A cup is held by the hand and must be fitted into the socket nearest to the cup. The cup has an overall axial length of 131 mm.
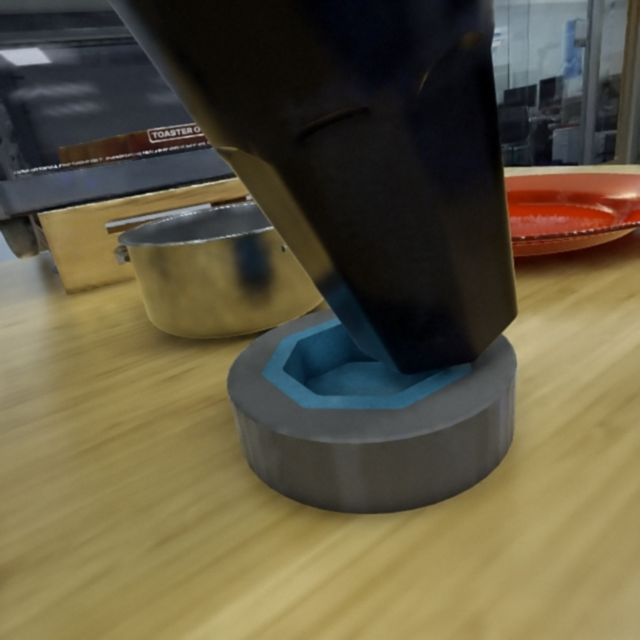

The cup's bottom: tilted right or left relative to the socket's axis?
Right

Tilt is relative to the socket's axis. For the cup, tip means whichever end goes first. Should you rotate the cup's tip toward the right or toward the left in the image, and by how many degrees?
Toward the left, 15°

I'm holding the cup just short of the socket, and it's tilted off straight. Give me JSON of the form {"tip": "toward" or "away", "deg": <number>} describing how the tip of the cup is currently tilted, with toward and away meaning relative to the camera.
{"tip": "away", "deg": 18}

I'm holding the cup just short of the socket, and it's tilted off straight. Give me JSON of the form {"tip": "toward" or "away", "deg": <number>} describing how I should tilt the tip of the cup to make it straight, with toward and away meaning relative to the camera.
{"tip": "toward", "deg": 18}

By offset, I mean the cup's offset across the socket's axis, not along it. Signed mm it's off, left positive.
-23 mm

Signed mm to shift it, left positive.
23 mm

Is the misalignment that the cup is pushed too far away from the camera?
Yes

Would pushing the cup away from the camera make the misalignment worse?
Yes
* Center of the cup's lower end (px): (433, 314)
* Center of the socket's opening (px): (365, 352)
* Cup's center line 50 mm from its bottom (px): (382, 181)
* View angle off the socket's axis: 63°
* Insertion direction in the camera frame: [0.13, 0.92, 0.38]
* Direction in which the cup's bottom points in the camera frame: [0.41, 0.70, 0.58]
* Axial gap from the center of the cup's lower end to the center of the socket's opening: 11 mm
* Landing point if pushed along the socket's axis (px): (434, 343)
